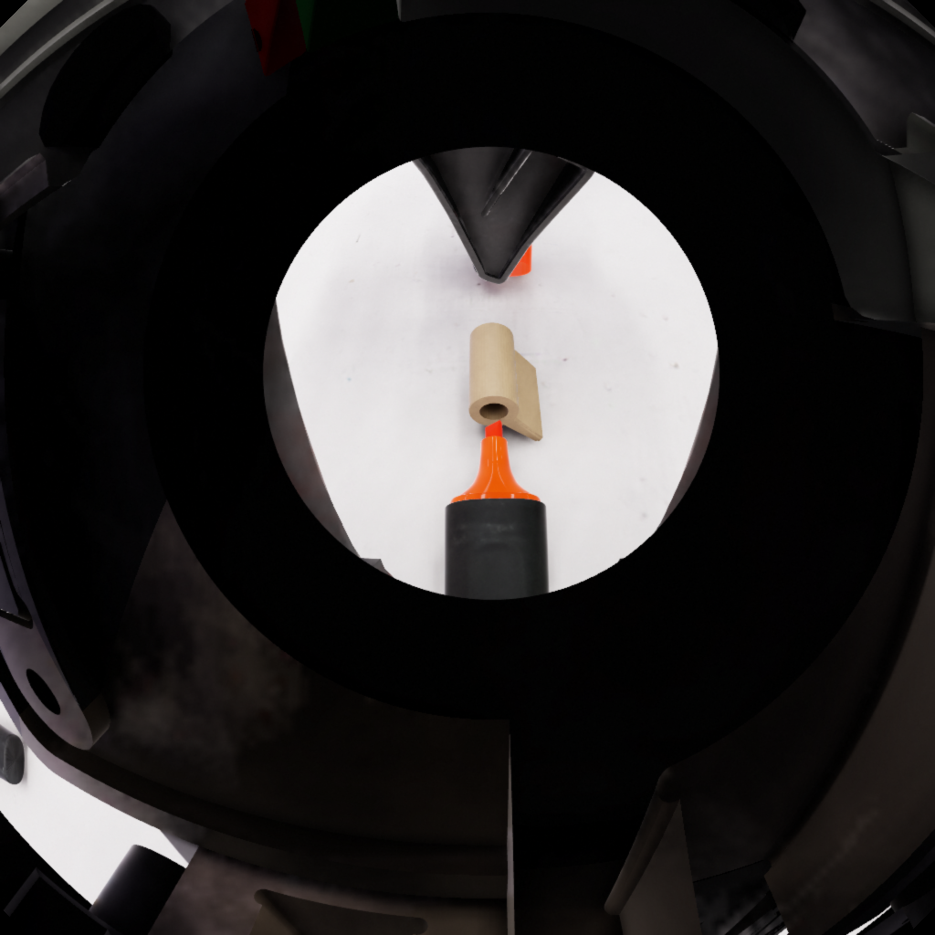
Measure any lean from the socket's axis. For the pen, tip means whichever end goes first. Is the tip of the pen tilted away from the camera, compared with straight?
No

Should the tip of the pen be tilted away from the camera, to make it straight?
Yes

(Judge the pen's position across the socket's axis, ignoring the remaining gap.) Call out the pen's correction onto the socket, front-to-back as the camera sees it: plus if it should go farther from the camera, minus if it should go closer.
+6.4 mm
